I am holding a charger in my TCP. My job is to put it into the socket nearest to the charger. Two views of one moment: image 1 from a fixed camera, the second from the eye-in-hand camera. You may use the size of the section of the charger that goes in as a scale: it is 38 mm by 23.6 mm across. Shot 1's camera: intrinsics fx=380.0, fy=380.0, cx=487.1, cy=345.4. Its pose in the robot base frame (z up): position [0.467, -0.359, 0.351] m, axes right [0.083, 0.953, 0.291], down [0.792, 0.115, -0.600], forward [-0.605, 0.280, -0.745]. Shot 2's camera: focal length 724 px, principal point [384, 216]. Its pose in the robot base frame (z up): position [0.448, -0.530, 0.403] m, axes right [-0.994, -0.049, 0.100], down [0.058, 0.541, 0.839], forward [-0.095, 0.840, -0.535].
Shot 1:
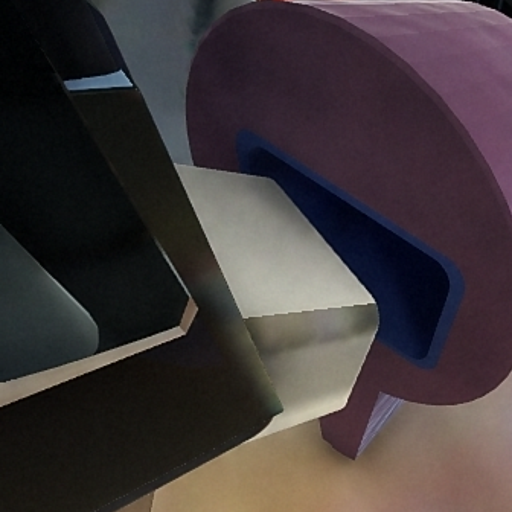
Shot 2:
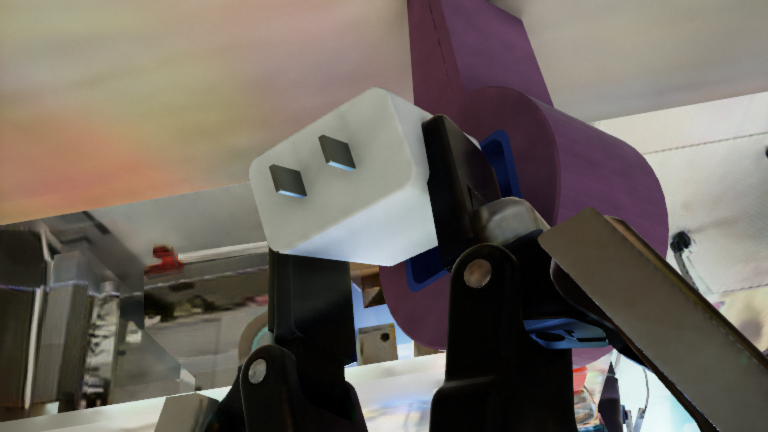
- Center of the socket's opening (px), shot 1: [344, 265]
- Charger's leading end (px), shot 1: [305, 291]
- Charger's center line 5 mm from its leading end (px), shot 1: [275, 293]
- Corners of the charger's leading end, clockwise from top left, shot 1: [266, 169], [391, 309], [345, 416], [247, 280]
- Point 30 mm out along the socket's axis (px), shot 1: [188, 369]
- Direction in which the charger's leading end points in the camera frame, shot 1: [0.59, -0.18, 0.79]
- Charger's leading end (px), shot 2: [428, 203]
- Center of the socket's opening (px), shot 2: [455, 214]
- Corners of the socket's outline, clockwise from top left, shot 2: [404, 208], [499, 132], [518, 222], [413, 290]
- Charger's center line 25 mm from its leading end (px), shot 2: [381, 189]
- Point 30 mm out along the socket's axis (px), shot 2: [364, 184]
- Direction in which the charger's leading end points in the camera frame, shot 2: [0.50, 0.12, 0.86]
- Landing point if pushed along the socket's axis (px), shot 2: [455, 212]
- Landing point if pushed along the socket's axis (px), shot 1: [343, 266]

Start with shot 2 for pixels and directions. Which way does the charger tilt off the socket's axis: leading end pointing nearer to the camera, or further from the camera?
Further

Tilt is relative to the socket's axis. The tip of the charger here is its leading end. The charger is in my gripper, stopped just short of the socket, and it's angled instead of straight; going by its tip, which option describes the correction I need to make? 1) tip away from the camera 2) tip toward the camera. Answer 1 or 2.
2

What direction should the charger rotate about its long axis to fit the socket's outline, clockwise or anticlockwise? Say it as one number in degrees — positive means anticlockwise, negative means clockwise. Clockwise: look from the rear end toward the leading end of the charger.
-1

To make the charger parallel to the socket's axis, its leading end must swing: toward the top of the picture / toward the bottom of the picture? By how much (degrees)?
0°
